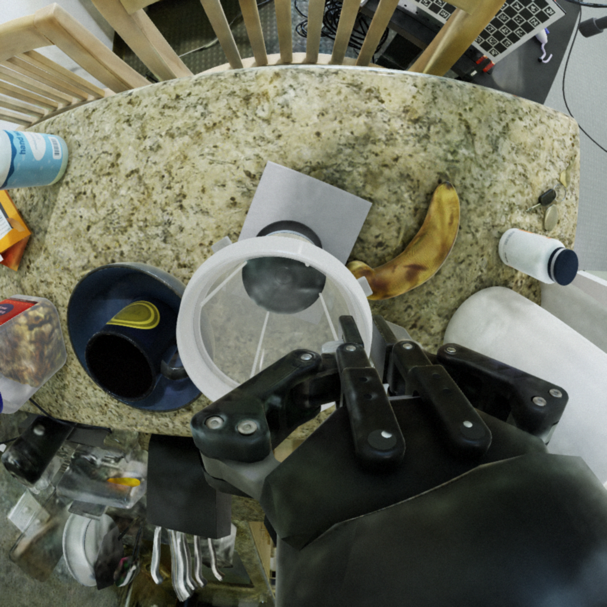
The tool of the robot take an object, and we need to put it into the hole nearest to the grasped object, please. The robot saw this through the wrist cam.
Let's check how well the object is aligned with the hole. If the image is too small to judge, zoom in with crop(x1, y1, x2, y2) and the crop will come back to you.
crop(180, 160, 410, 390)
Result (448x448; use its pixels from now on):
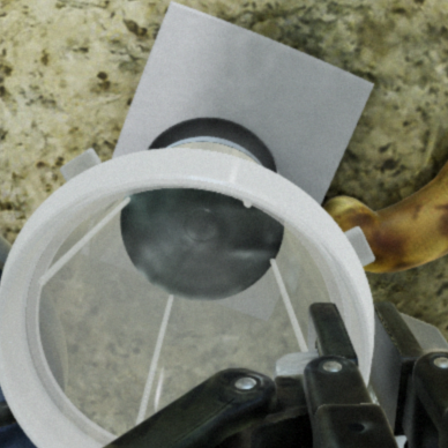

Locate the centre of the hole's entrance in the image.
(207, 190)

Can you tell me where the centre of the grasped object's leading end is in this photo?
(204, 206)

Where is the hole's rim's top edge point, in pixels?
(206, 117)

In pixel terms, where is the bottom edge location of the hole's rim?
(208, 260)

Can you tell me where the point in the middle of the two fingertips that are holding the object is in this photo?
(350, 335)

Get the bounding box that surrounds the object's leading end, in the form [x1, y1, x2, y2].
[134, 136, 275, 273]

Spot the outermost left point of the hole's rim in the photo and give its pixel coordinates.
(134, 191)

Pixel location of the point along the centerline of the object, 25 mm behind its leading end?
(202, 220)

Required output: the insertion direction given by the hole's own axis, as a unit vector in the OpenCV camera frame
[-0.02, -0.35, 0.94]

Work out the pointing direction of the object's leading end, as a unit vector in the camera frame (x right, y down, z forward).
[-0.01, -0.37, 0.93]

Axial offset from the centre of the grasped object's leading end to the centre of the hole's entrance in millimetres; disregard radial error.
Unclear when looking along the axis: about 0 to 28 mm. A side view would settle it.

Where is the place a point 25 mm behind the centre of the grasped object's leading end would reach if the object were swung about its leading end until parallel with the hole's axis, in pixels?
(202, 219)

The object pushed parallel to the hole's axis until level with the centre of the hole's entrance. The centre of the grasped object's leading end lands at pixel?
(205, 199)

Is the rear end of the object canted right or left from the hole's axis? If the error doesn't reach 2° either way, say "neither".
neither

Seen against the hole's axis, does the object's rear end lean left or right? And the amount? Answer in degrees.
0°

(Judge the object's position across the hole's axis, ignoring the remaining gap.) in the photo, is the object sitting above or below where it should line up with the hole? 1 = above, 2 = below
2

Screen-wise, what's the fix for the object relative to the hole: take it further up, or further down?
Take it further up on the screen.

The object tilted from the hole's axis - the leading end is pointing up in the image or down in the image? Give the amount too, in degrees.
1° up
